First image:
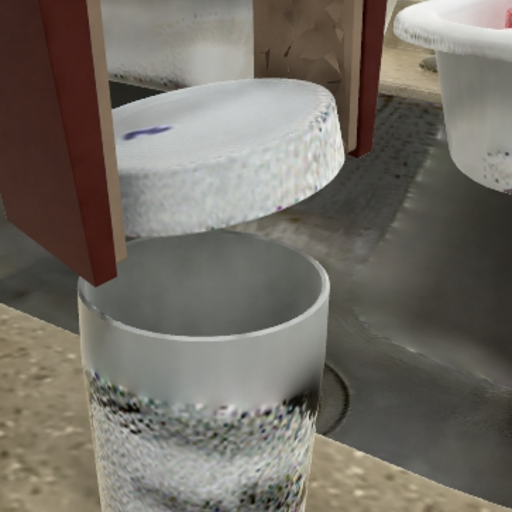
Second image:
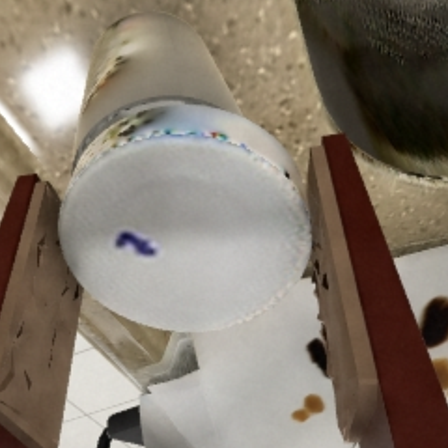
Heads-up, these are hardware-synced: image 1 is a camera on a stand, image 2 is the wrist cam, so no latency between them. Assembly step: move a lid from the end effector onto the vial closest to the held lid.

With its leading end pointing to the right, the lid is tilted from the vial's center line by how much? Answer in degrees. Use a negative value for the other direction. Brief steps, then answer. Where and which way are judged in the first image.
Leading end at (207, 178)
10 mm back along its center line: (194, 117)
If it were straight, that would be at (207, 116)
The difference has a component of 13.3 px to the left
At about 6.67 px/mm, that's 13.3 / 6.67 = 2.0 mm
Its rear end leans asin(2.0 / 10) = 12° that way, so its leading end points to the right
So: 12

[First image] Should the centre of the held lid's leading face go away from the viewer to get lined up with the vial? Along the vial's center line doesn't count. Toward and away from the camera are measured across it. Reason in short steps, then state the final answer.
The first image: leading end at (207, 178), vial at (204, 276)
The second image: leading end at (186, 215), vial at (166, 182)
Let g be the gap along the axis, d the offset away from the first image's camera, and s the offset to the right in the first image
s ≈ 0.3 mm
In the first image it looks 15.0 mm out along the axis: 0.9 g + 0.43 d = 15.0
In the second image it looks 6.4 mm out along the axis: 0.61 g - 0.65 d + 0.45 s = 6.4
Solving: g = 14.7 mm, d = 4.1 mm
So: No
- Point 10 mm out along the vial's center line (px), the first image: (205, 217)
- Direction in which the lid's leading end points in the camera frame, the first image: [0.17, 0.92, 0.35]
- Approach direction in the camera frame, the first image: [-0.03, 0.94, 0.35]
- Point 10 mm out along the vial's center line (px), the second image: (171, 213)
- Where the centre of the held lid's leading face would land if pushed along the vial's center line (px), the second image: (177, 167)
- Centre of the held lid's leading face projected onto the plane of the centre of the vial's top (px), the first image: (206, 265)

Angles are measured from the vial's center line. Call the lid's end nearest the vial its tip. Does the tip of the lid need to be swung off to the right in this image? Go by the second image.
No.

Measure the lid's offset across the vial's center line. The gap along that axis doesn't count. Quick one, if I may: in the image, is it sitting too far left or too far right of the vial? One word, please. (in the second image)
right

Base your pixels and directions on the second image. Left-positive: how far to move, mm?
2.7 mm
